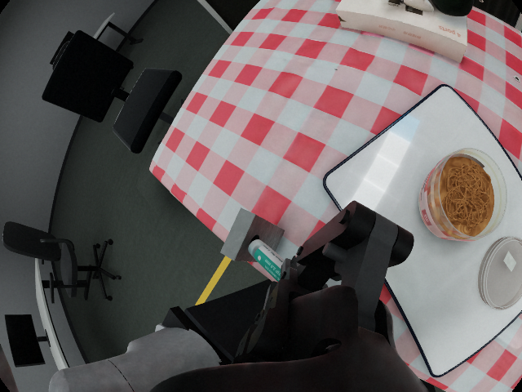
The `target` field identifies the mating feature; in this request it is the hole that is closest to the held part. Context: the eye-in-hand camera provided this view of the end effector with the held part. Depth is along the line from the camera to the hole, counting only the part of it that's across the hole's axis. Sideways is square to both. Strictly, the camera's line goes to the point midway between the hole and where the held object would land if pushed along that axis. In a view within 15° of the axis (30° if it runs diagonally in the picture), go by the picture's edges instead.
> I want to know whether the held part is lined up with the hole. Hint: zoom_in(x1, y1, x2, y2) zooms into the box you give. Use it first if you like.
zoom_in(220, 220, 320, 320)
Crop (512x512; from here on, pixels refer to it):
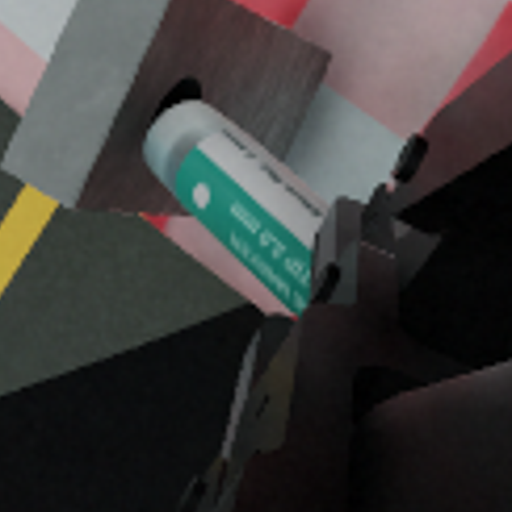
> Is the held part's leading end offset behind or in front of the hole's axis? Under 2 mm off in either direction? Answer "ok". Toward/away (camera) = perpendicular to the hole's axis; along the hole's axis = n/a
in front
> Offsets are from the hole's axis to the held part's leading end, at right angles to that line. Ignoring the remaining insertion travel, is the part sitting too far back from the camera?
No.
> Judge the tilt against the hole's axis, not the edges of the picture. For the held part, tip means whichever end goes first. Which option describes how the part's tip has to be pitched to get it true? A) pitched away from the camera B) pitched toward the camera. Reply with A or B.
B
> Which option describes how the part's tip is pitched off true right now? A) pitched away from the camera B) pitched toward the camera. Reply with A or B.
A
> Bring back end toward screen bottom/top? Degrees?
Toward screen top, 12°
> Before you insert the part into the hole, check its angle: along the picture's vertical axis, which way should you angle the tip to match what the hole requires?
Down
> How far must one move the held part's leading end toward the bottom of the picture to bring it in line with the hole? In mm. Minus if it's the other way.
-2
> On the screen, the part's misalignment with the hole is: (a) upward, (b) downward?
(b) downward
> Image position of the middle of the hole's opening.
(174, 118)
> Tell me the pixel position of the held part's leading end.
(177, 134)
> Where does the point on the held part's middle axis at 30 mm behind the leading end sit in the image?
(279, 229)
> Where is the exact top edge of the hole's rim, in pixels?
(195, 78)
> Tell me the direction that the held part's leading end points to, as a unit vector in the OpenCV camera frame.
[-0.56, -0.35, 0.75]
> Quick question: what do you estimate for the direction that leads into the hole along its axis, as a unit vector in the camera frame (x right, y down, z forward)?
[-0.82, -0.32, 0.48]
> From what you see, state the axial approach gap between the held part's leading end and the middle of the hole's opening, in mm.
6 mm
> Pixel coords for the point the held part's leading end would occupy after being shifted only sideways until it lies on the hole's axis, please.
(199, 131)
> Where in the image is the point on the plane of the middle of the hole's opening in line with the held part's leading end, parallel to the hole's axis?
(152, 121)
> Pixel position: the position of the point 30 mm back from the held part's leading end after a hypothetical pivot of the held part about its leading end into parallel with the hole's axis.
(324, 207)
